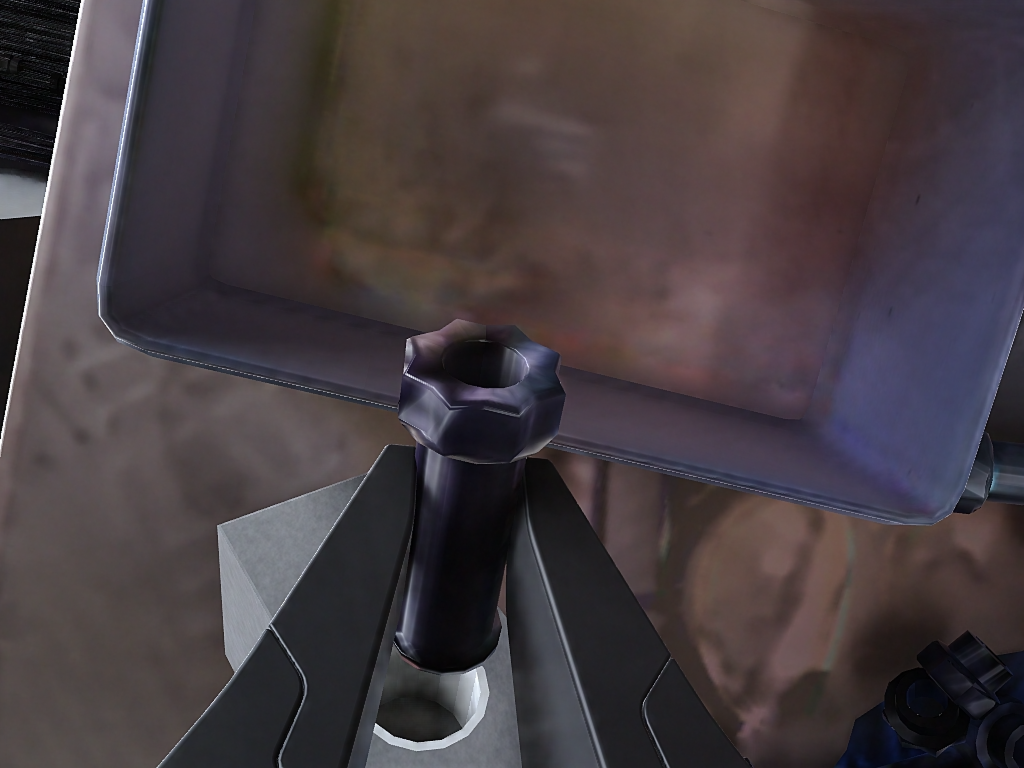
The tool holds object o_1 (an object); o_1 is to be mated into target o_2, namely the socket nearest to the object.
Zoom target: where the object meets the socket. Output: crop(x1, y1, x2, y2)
crop(130, 188, 710, 768)
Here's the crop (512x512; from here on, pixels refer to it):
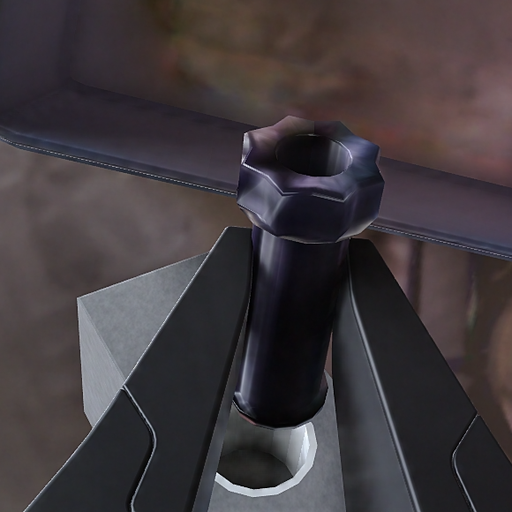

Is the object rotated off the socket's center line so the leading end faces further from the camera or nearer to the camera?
nearer

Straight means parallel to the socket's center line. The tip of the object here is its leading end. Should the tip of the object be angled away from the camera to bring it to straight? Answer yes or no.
yes
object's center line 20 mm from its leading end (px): [291, 299]
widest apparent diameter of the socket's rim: 106 px
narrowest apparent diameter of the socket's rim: 92 px
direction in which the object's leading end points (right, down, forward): [-0.14, 0.81, 0.57]

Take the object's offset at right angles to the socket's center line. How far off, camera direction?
2 mm too close to the camera.
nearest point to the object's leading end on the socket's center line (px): [267, 377]
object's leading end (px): [276, 391]
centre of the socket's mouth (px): [257, 440]
